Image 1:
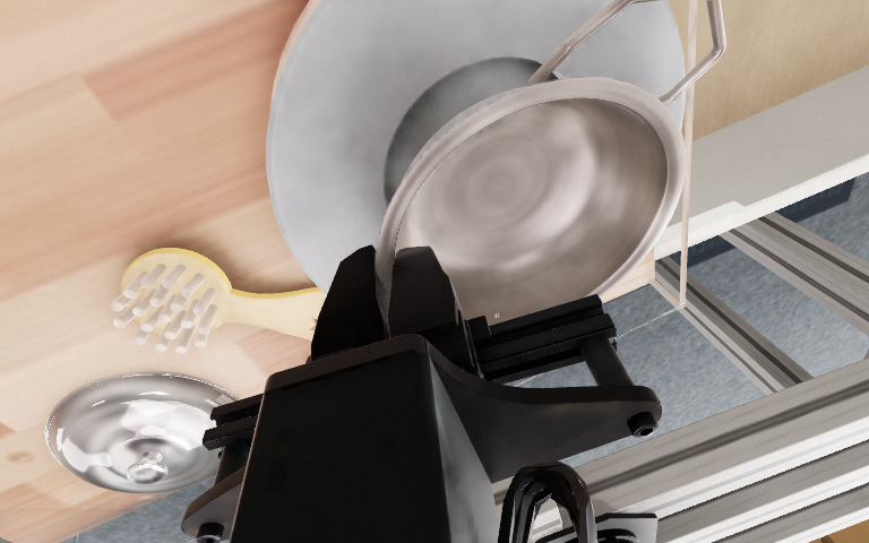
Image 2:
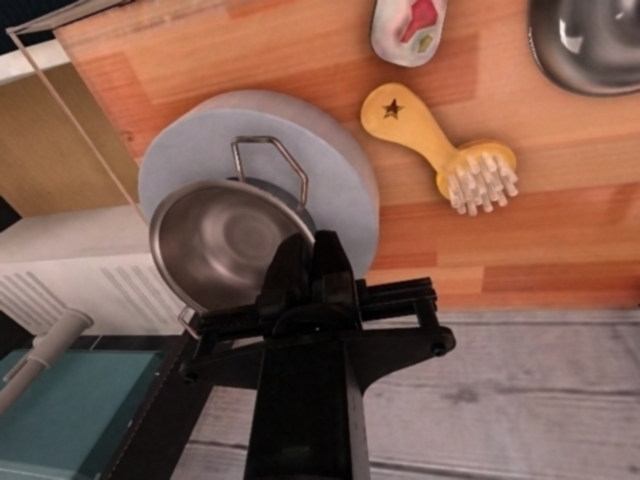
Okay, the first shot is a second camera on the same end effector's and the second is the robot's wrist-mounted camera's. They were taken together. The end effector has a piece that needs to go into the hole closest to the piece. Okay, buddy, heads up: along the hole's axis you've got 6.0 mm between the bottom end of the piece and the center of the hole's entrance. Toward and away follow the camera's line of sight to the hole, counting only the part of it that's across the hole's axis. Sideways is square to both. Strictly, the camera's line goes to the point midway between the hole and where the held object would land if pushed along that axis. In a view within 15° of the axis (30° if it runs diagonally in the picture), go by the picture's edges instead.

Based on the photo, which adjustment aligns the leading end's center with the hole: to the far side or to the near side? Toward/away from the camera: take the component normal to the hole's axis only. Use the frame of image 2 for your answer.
far side
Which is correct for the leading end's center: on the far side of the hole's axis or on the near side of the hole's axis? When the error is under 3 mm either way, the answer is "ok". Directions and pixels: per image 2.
ok
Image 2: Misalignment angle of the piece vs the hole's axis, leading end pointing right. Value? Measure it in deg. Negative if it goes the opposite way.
5
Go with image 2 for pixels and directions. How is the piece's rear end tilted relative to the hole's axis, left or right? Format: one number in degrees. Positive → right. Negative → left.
-5
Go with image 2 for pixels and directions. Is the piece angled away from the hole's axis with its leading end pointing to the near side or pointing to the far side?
far side
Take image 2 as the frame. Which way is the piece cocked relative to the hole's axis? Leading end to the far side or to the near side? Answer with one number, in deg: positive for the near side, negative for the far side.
-8
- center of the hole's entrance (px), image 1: [493, 177]
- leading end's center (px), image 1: [498, 186]
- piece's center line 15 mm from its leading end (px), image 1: [516, 212]
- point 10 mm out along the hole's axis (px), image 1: [503, 189]
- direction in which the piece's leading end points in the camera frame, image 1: [-0.27, -0.68, 0.68]
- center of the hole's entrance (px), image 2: [256, 232]
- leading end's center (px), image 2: [253, 238]
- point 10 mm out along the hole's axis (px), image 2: [251, 243]
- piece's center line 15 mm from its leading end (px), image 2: [244, 251]
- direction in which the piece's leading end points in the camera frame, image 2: [0.17, -0.50, 0.85]
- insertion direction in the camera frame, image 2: [0.16, -0.63, 0.76]
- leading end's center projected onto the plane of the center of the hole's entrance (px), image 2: [256, 232]
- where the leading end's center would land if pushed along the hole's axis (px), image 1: [492, 179]
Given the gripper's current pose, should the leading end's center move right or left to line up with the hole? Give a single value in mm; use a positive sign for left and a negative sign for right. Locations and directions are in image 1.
-0.6
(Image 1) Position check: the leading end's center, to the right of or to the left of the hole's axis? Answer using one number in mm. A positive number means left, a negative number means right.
0.6
